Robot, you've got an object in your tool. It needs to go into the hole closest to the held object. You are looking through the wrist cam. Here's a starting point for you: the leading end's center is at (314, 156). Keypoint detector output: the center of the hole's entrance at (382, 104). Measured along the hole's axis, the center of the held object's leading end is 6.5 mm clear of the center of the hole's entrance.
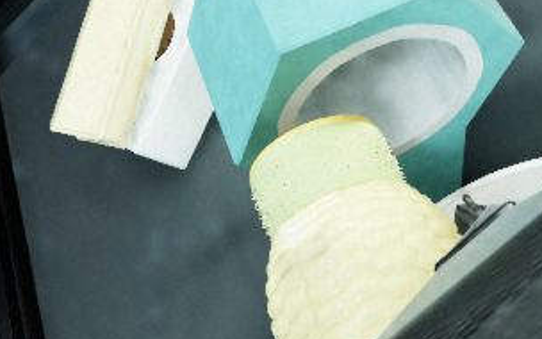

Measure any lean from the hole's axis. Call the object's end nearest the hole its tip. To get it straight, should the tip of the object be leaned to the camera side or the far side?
Lean it 3.0° to the far side.
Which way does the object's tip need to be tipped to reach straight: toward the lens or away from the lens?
Away from the lens, by 3.0°.
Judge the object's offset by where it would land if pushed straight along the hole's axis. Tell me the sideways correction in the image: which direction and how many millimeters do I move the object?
Right, 15.4 mm
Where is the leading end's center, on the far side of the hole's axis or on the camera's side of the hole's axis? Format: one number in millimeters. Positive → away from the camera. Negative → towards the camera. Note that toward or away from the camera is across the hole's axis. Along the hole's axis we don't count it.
-4.5
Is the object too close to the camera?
Yes.
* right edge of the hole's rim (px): (467, 63)
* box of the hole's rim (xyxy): [295, 38, 466, 160]
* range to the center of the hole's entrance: 14.6 cm
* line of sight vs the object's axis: 62.0°
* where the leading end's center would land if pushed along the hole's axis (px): (302, 128)
